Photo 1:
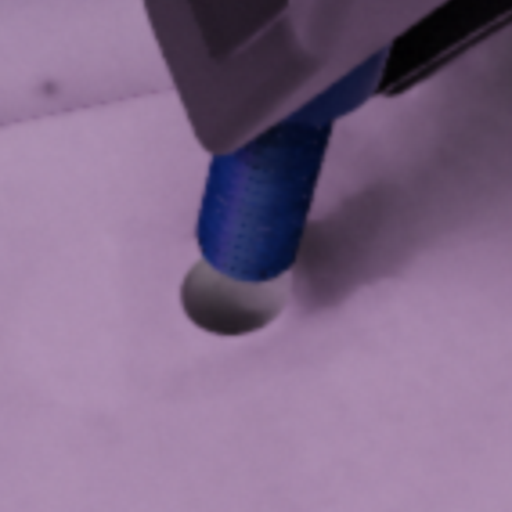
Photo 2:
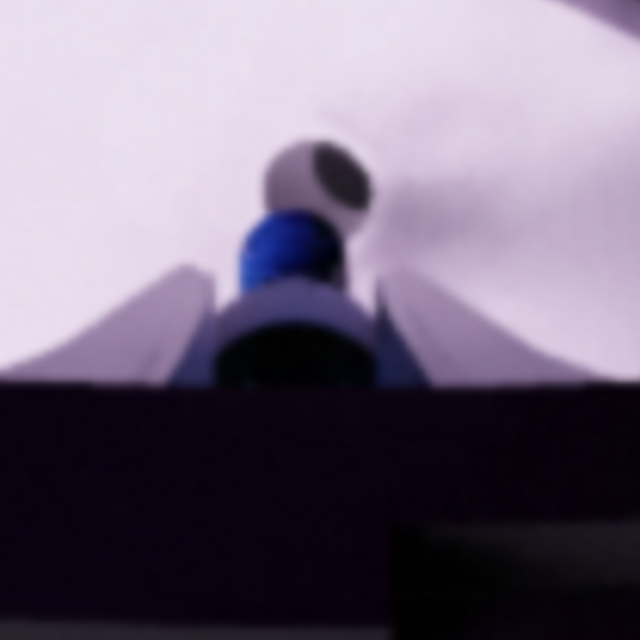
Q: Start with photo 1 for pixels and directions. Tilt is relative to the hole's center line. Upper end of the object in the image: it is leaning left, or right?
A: right

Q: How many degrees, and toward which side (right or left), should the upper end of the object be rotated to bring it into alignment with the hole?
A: 18° to the left

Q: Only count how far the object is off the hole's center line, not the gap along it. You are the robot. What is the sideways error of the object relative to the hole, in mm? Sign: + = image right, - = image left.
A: +1.7 mm

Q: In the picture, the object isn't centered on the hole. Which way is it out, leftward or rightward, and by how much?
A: Rightward, 1.7 mm

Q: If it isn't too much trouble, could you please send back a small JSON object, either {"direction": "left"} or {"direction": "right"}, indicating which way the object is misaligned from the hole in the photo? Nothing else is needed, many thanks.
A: {"direction": "right"}

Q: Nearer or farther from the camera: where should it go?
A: farther

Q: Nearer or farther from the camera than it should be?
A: nearer
